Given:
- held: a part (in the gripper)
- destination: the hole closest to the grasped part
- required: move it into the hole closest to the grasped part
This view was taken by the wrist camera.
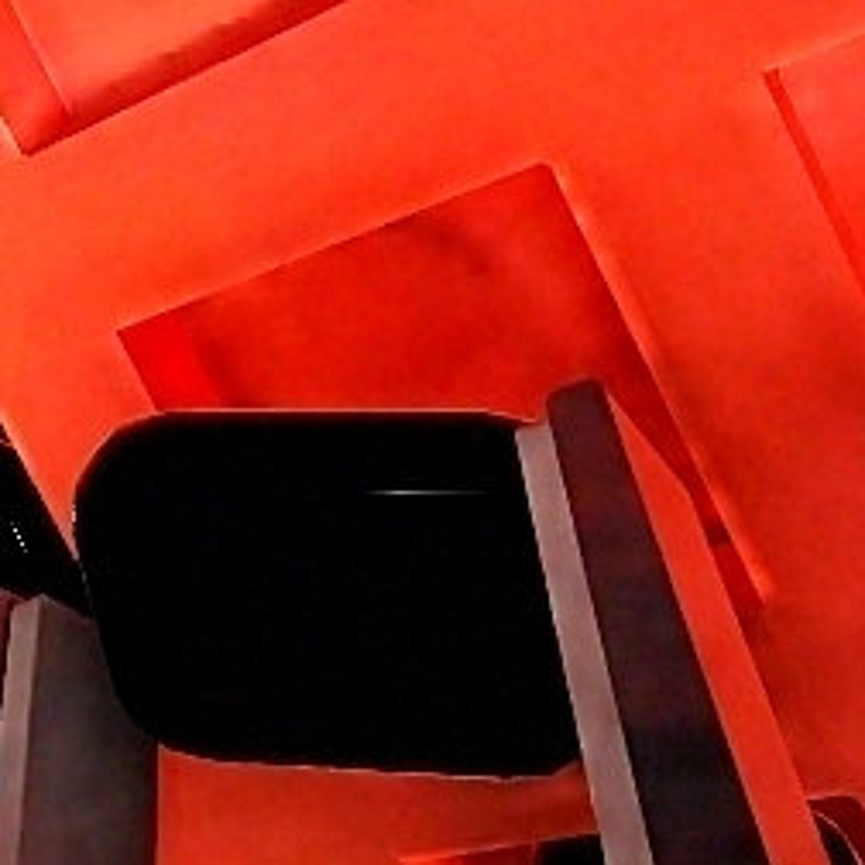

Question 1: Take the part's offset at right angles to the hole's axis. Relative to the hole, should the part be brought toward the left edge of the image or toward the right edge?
It should be brought toward the right edge.
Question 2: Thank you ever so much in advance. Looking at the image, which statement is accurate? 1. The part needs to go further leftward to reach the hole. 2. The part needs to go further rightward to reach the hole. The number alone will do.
2
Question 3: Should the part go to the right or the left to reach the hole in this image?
The right
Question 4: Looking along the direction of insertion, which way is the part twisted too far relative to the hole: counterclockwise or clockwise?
clockwise
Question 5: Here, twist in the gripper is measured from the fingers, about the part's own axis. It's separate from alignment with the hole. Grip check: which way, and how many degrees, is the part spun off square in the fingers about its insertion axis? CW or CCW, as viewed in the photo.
CW 24°
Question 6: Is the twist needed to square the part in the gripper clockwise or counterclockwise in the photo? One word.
counterclockwise
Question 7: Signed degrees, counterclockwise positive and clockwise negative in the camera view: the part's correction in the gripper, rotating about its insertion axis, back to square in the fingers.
24°
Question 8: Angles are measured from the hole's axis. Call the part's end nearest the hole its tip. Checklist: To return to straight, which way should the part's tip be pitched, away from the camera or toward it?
The tip should be pitched 7° away from the camera.
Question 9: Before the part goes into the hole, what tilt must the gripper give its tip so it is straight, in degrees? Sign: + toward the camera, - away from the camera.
-7°
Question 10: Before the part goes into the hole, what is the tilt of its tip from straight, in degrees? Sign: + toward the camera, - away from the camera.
+7°
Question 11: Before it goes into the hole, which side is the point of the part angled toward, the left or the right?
It's angled toward the left.
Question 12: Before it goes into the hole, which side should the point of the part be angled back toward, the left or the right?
It should be angled back toward the right.
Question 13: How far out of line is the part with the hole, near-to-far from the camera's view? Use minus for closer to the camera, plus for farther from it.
-2.0 mm
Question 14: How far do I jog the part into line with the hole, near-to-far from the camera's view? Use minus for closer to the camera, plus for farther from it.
+2.0 mm
